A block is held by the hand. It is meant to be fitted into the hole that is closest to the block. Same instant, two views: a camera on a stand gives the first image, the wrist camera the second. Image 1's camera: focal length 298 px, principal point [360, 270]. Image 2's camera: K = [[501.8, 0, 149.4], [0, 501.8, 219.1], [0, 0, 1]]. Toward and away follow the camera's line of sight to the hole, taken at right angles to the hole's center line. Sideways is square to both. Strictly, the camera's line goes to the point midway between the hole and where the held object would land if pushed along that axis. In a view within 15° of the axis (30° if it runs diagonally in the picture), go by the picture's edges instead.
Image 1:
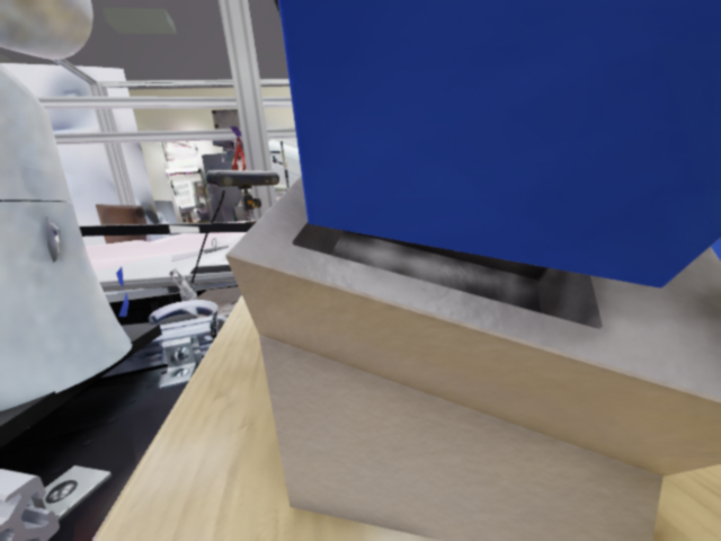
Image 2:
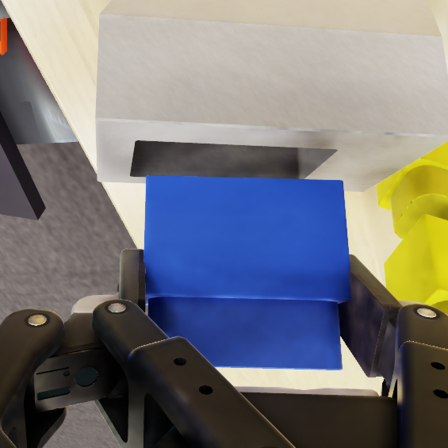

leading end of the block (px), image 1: [469, 206]
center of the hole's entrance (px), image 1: [442, 233]
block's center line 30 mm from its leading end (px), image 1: [528, 31]
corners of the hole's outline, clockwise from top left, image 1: [343, 174], [578, 224], [603, 330], [290, 244]
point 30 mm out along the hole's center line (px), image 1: [483, 101]
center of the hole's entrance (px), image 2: [226, 164]
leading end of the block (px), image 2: [236, 193]
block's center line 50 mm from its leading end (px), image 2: [239, 340]
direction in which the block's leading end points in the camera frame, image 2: [0.02, -0.96, 0.27]
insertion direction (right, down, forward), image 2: [0.01, -0.97, 0.25]
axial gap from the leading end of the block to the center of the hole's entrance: 10 mm
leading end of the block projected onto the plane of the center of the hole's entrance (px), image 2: [235, 166]
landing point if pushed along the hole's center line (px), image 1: [457, 241]

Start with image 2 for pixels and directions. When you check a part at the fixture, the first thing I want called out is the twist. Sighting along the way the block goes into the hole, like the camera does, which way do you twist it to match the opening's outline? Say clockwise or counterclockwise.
clockwise

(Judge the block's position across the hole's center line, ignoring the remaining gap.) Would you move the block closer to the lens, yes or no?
Yes

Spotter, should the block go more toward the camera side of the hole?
Yes

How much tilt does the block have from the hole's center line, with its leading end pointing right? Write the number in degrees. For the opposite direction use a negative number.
1

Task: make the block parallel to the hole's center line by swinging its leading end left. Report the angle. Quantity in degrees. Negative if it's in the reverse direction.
1

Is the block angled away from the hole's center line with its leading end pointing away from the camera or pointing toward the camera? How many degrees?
away, 1°

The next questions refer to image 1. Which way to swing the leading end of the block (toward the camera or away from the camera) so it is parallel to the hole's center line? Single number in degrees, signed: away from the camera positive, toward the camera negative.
1
